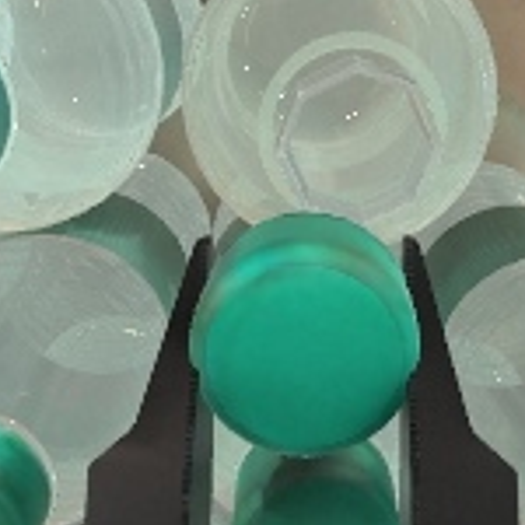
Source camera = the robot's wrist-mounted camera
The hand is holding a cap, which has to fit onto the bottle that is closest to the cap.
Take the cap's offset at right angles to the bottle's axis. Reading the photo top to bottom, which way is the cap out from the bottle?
Toward the bottom

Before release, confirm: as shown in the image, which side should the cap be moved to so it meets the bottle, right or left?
Right

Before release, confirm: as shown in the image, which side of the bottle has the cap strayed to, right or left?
Left

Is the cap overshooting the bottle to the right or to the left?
left

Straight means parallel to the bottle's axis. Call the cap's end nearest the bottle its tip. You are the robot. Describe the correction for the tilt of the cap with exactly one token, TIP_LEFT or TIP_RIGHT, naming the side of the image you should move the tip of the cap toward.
TIP_LEFT

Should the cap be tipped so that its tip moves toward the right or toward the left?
Its tip should move toward the left.

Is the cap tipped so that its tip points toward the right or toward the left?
Its tip points toward the right.
